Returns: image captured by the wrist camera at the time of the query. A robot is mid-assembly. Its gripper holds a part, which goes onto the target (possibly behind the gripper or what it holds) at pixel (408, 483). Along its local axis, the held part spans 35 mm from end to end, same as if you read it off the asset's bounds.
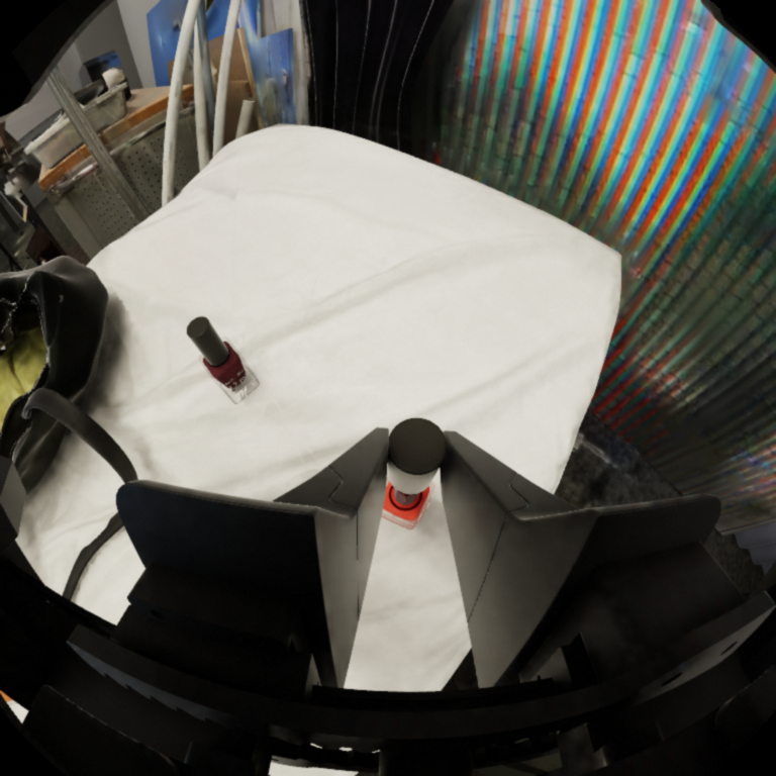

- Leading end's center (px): x=410, y=472
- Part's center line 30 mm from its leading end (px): x=416, y=449
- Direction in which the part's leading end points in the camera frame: [0.01, 0.45, 0.89]
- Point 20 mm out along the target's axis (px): x=411, y=473
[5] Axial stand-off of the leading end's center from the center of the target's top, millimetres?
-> Unclear from nearly end-on: about 23 to 40 mm. A look from the side would help.
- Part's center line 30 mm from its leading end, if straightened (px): x=416, y=448
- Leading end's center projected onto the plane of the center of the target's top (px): x=406, y=487
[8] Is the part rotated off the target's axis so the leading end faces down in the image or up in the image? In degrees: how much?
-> Up, 0.5°
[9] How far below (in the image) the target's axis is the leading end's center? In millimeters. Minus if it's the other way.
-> 2
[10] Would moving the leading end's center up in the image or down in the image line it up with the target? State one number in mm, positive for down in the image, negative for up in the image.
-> -2
